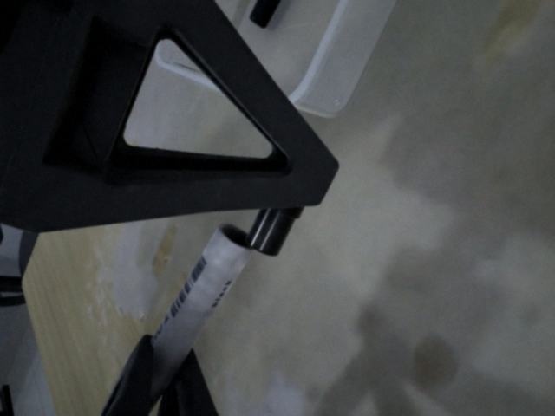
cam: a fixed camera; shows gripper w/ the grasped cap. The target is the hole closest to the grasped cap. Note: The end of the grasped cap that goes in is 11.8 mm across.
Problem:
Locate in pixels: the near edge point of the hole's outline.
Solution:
(233, 241)

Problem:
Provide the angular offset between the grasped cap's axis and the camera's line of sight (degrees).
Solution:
73 deg

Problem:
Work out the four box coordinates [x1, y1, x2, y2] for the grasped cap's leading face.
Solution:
[245, 238, 278, 257]

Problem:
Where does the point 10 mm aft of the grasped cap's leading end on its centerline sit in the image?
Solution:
(274, 220)

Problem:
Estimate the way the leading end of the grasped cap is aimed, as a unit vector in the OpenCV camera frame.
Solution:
[-0.42, 0.89, 0.18]

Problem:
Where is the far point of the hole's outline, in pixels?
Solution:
(242, 230)

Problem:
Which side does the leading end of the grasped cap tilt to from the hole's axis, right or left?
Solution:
Right

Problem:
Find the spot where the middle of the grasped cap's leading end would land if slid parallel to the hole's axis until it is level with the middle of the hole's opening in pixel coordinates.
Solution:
(259, 250)

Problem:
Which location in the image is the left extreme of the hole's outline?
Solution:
(222, 225)

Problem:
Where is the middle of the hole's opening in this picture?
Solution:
(238, 235)

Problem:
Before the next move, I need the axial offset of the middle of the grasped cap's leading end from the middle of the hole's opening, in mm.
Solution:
1.2 mm

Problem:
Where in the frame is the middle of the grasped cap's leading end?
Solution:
(261, 247)
